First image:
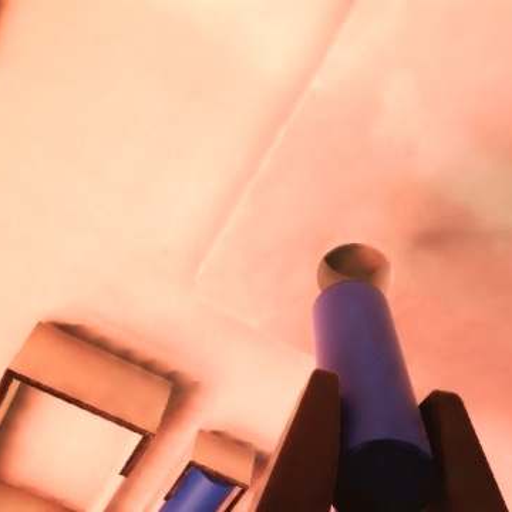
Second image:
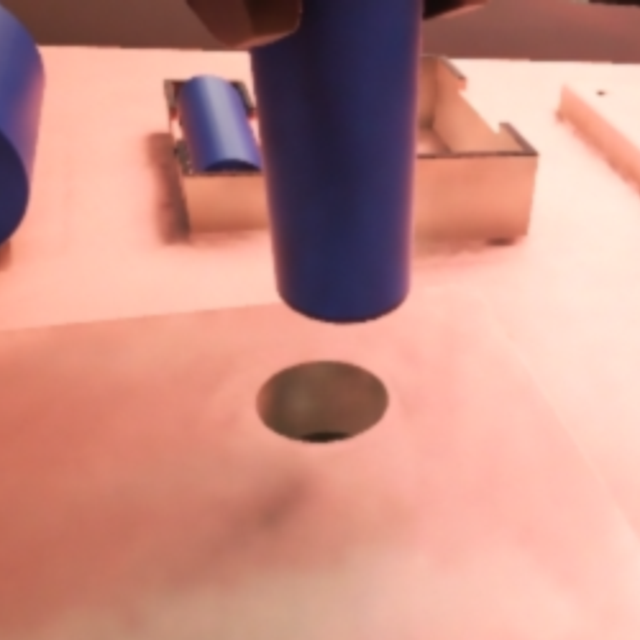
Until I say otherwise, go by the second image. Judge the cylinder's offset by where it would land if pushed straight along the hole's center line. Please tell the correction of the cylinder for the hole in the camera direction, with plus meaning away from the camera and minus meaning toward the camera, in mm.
+2.2 mm

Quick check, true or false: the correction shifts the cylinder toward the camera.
False

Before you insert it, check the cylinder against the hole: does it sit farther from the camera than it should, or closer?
Closer

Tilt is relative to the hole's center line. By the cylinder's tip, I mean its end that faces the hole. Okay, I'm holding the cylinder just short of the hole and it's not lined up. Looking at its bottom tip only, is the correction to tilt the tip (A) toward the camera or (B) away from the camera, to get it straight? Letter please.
A

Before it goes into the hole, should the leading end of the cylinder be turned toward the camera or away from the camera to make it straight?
toward

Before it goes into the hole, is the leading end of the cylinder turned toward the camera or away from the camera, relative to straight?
away

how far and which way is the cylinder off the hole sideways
3.0 mm right
